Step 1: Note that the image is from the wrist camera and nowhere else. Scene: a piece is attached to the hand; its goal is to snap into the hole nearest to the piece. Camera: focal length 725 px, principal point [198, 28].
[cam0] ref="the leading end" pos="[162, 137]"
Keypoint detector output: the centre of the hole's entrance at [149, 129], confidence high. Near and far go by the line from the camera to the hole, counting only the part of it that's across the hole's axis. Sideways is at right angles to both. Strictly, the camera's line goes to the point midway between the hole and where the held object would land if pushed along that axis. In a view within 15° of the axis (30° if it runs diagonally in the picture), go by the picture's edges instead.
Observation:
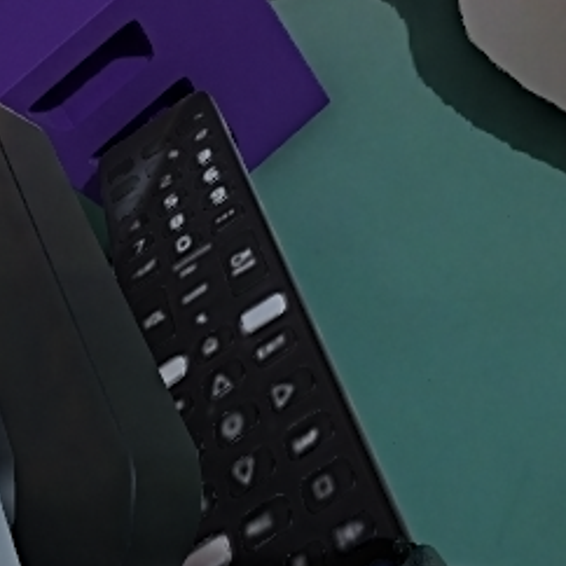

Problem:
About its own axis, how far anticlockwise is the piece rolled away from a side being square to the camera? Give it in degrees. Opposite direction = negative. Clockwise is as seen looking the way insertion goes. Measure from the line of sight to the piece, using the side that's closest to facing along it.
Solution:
20
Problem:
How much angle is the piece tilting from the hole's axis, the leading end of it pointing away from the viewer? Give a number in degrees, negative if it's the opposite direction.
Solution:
15
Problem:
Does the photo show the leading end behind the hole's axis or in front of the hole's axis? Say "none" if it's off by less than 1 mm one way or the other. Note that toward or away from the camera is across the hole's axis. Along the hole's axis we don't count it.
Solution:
In front
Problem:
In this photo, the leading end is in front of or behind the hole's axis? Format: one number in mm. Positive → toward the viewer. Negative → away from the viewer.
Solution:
11
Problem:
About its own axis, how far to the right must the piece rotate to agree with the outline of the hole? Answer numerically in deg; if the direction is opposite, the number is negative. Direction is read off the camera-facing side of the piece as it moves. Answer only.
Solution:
0
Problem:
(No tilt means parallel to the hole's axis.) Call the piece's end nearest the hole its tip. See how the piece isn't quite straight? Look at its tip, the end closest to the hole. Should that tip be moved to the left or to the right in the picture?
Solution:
Left
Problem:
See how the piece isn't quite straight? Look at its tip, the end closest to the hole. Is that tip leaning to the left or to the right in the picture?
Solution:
Right
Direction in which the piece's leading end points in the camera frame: [-0.22, -0.45, 0.86]
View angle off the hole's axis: 50°
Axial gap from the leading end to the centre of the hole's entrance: 15 mm
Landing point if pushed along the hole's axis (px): [143, 110]
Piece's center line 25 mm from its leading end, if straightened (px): [199, 186]
